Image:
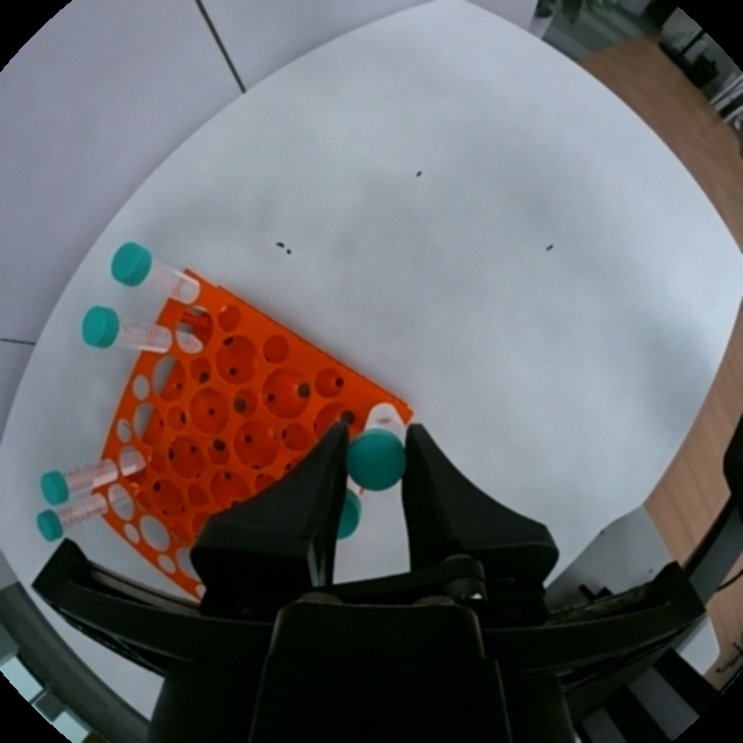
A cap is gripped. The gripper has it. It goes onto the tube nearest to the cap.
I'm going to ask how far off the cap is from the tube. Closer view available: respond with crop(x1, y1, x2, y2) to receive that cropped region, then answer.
crop(320, 410, 440, 530)
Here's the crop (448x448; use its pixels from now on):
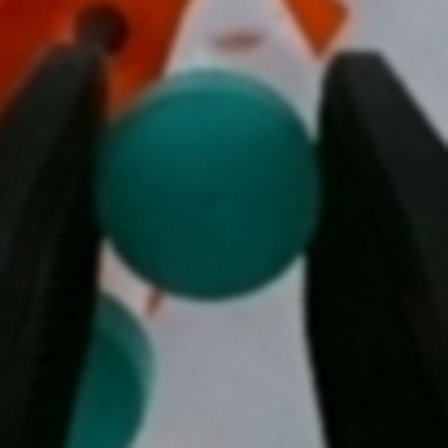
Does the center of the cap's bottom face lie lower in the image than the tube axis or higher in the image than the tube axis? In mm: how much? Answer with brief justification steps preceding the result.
Leading end at [208, 174], tube at [244, 110]
Gap along the axis ≈ 0.3 mm
Pushed straight on, it lands at [208, 173]
Its miss has a component of 63.2 px down in the image
Scale that way ≈ 9.9 px/mm
Offset = 63.2 / 9.9 = 6.4 mm
So: lower, 6.4 mm
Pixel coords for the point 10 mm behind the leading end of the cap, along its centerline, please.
[208, 197]
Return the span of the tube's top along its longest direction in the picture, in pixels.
173 px
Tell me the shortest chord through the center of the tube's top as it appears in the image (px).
167 px
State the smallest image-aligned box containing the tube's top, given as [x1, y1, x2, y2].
[157, 25, 330, 193]
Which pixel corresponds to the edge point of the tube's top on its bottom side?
[243, 194]
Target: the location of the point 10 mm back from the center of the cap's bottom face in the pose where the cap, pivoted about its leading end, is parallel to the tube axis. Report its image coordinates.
[207, 200]
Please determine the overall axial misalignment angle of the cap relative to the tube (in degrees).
1°
